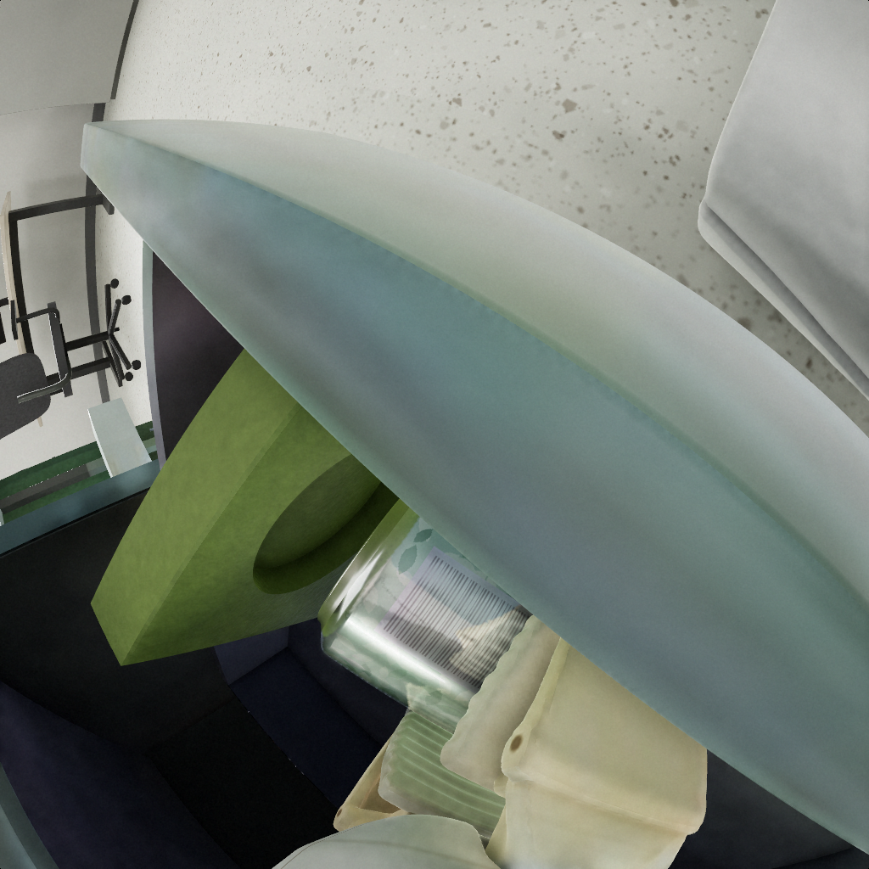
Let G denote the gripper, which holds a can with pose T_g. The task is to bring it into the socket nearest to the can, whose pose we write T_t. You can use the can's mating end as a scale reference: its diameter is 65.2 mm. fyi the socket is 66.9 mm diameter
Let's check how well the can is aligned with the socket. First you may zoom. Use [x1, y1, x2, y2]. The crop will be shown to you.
[160, 330, 580, 750]
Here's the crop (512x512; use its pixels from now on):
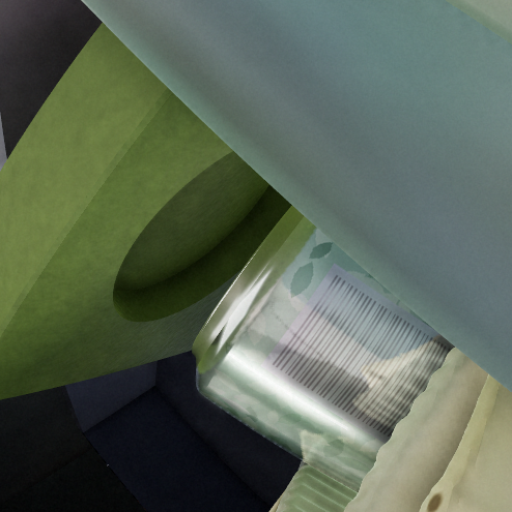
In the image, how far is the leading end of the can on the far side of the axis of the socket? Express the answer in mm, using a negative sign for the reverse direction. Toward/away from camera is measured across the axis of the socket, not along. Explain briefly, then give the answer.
Leading end at (250, 270), socket at (222, 234)
Gap along the axis ≈ 11.9 mm
Pushed straight in, it lands at (220, 238)
Its miss has a component of 1.2 px to the far side
Scale that way ≈ 1.4 px/mm
Offset = 1.2 / 1.4 = 0.9 mm
Final answer: +0.9
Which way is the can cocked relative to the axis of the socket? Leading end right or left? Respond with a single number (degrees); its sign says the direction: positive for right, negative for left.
-10
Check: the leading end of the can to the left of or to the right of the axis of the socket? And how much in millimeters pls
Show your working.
Leading end at (250, 270), socket at (222, 234)
Gap along the axis ≈ 11.9 mm
Pushed straight in, it lands at (220, 238)
Its miss has a component of 3.5 px left
Scale that way ≈ 3.83 px/mm
Offset = 3.5 / 3.83 = 0.9 mm
Final answer: 0.9 mm left
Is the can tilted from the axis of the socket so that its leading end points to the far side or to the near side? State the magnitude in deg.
13° to the near side
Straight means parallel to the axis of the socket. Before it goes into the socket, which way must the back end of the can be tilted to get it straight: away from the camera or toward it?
The back end must be tilted 13° toward the camera.
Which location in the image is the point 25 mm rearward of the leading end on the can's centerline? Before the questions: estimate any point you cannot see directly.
(332, 327)
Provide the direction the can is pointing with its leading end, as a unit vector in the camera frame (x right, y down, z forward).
[-0.82, -0.57, 0.09]
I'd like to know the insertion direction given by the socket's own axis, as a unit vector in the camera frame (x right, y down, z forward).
[-0.71, -0.61, 0.35]
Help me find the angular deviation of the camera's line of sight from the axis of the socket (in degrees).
69
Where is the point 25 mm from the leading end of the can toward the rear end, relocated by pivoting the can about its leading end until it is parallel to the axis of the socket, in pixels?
(321, 341)
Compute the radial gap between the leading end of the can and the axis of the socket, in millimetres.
1.2
